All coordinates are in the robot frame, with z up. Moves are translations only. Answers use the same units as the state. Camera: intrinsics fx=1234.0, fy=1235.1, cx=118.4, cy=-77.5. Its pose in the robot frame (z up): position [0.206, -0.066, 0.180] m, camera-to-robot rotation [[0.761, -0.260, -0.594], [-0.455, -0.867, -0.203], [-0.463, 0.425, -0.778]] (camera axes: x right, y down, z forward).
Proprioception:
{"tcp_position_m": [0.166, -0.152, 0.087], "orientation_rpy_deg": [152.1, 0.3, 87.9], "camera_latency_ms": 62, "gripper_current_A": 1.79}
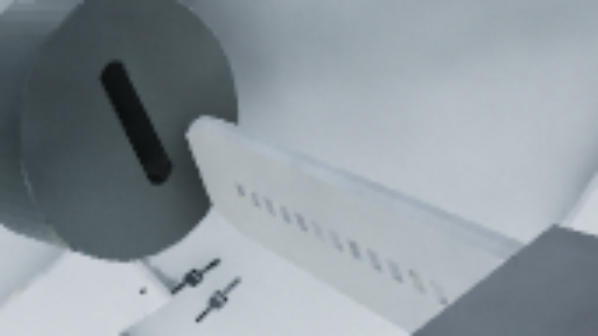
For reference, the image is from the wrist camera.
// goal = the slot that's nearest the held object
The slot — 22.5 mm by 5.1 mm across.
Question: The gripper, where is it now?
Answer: [0.166, -0.152, 0.087]
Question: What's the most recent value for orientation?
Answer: [152.1, 0.3, 87.9]
